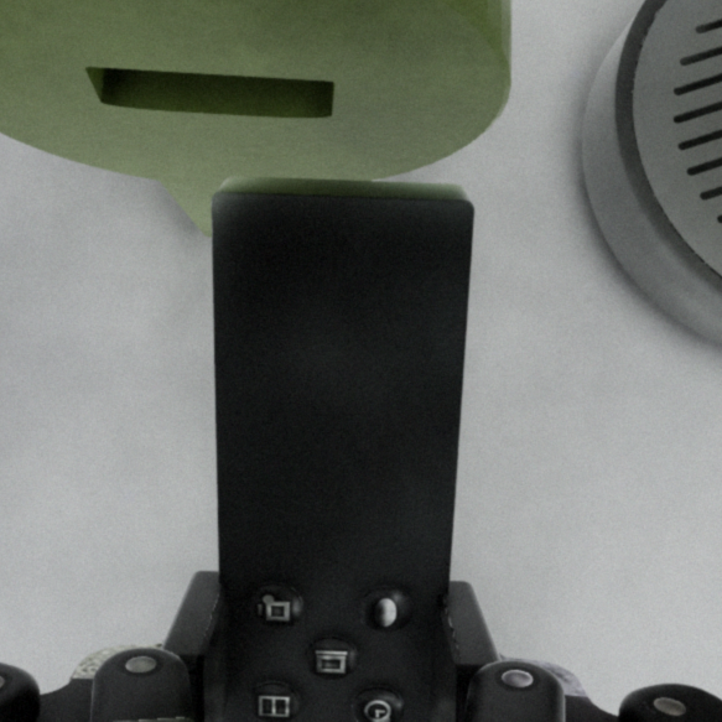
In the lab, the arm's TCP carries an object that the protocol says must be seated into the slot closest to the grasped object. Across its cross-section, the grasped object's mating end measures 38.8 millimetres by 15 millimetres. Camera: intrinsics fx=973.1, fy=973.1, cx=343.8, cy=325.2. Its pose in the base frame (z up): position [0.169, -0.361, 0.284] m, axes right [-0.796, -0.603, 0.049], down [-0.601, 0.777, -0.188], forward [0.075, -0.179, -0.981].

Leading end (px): (343, 186)
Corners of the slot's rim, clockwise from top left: (83, 66), (334, 81), (331, 120), (103, 107)
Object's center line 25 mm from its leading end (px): (339, 340)
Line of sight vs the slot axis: 66°
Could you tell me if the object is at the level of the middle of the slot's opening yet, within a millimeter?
No
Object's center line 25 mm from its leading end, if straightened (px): (336, 347)
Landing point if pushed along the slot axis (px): (348, 75)
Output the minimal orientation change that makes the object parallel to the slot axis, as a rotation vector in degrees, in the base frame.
[25, 17, -2]
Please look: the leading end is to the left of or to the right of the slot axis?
Right
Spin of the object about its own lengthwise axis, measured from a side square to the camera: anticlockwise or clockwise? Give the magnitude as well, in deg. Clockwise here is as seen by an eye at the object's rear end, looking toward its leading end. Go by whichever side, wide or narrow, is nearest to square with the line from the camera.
Anticlockwise, 1°
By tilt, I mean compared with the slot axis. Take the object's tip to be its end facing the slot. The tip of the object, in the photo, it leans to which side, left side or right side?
left
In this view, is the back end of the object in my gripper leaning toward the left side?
No
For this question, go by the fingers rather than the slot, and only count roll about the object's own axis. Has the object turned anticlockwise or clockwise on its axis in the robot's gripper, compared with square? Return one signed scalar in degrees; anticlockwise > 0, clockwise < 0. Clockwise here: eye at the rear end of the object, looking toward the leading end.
1
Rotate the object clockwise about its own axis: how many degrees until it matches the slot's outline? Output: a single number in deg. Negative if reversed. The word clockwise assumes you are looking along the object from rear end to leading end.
3
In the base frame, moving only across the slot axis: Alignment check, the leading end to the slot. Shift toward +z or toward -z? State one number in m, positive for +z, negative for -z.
-0.0104
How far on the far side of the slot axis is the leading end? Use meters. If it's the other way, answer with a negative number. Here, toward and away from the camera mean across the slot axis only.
-0.0112
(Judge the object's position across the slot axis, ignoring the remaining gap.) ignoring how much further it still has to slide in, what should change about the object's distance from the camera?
make it farther
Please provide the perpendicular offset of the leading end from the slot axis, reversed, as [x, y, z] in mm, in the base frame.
[17.9, 12.4, -10.4]
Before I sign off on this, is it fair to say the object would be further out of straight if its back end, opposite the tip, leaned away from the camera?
Yes
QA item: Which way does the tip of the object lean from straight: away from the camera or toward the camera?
The tip leans 30° toward the camera.
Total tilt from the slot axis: 30°
